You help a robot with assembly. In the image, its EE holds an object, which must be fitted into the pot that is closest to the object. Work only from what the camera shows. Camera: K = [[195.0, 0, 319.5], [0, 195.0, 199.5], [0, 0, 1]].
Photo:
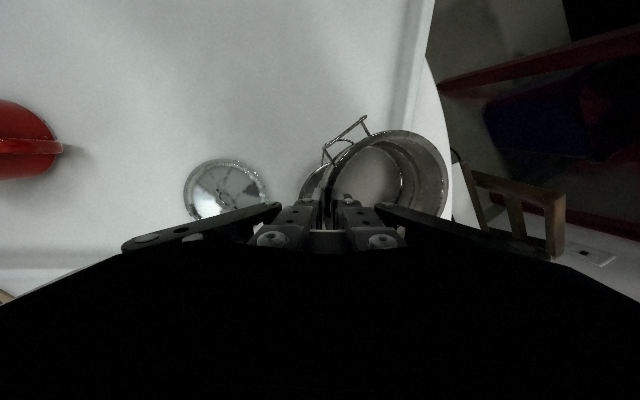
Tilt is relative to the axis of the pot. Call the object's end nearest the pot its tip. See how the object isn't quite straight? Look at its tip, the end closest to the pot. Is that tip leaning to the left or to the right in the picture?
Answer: Left
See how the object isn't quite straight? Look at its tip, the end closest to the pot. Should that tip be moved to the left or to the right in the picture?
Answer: Right
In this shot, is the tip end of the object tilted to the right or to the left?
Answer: It's tilted to the left.
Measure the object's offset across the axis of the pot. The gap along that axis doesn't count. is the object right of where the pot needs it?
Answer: yes
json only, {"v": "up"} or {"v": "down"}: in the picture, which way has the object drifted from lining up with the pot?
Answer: {"v": "up"}
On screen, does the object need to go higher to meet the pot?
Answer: No
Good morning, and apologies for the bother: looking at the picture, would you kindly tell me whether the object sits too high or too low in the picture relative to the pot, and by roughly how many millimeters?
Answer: Too high, by 21.6 mm
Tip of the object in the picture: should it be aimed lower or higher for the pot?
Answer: lower
